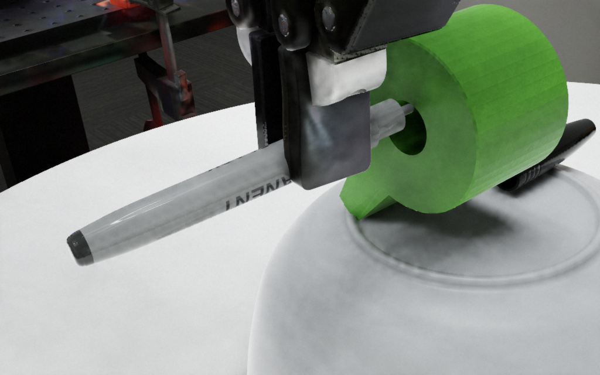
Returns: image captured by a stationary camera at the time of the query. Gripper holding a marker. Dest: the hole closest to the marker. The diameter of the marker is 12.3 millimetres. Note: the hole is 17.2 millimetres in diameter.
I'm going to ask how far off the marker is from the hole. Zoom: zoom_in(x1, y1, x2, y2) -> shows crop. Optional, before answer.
zoom_in(330, 30, 510, 210)
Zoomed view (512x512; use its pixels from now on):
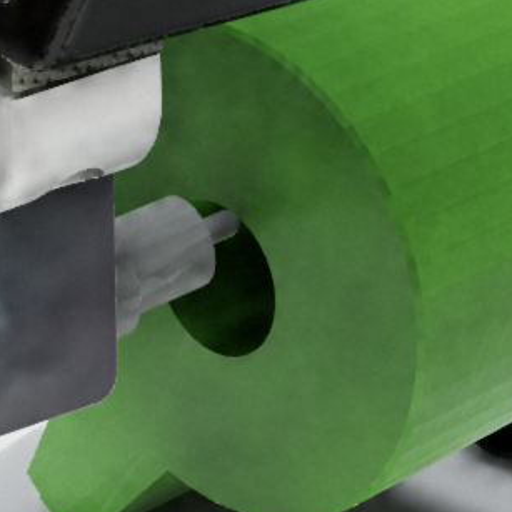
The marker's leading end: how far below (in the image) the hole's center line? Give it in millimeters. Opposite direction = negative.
-5
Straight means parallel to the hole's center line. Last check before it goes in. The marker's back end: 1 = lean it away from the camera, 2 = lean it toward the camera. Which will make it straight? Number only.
2
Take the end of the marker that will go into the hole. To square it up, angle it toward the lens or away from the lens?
Away from the lens
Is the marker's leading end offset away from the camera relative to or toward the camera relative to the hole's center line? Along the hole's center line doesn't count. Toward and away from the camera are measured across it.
toward
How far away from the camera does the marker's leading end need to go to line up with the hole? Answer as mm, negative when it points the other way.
8
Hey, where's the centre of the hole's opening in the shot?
(214, 278)
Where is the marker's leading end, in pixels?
(237, 219)
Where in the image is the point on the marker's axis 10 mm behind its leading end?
(157, 253)
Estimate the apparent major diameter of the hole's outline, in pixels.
164 px
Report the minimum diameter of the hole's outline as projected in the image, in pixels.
107 px
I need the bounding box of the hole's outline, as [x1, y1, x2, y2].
[157, 199, 275, 356]
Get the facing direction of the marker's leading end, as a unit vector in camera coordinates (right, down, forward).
[0.84, -0.38, 0.39]
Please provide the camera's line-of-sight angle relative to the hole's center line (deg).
50.0°
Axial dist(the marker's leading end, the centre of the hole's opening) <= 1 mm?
yes
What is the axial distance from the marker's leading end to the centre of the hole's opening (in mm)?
1 mm
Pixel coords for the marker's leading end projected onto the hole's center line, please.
(209, 281)
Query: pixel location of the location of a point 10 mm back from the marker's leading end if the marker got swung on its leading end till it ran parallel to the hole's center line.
(165, 249)
